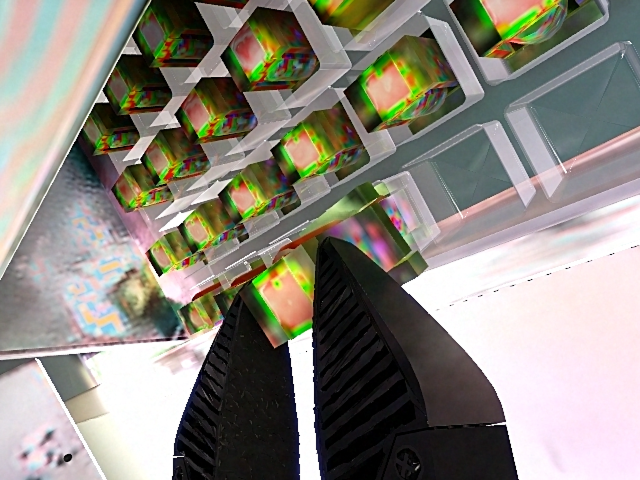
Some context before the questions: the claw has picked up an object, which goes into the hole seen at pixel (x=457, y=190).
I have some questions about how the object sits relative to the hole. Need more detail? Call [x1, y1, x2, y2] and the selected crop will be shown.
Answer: [200, 0, 540, 340]
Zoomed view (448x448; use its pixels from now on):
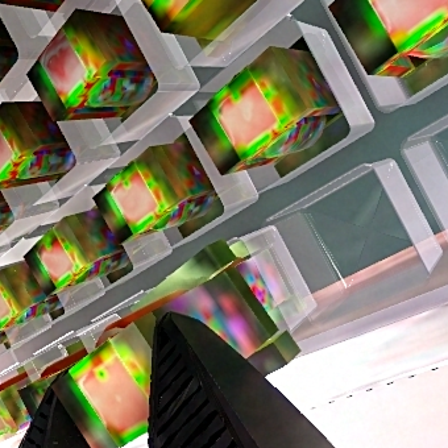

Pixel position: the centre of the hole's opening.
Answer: (339, 250)

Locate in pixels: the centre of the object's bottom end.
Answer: (227, 317)

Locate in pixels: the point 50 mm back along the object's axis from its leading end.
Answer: (120, 391)

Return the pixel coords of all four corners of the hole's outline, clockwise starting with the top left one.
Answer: (257, 223), (369, 159), (434, 282), (314, 329)

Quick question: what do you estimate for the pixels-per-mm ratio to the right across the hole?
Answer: 3.2

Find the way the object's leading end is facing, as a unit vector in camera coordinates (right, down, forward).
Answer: [0.55, -0.31, 0.77]

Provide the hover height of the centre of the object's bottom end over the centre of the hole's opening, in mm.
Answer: 41 mm

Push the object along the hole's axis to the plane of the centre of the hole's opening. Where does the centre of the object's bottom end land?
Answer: (283, 279)

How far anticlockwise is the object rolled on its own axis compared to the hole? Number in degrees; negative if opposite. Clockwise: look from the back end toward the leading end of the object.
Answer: 7

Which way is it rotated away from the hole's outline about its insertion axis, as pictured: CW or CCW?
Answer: CCW

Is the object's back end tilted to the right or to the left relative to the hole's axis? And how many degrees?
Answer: right, 1°

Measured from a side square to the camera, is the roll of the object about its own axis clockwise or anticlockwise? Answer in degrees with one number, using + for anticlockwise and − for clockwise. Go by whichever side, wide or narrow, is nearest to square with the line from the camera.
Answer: -1

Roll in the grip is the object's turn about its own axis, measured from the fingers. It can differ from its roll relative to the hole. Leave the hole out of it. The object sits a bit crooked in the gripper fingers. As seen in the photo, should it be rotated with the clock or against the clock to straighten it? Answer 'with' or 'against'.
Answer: with

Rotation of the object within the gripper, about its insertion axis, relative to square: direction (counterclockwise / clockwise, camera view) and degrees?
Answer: counterclockwise, 6°

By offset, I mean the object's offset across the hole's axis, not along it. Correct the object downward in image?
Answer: No

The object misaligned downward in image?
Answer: Yes
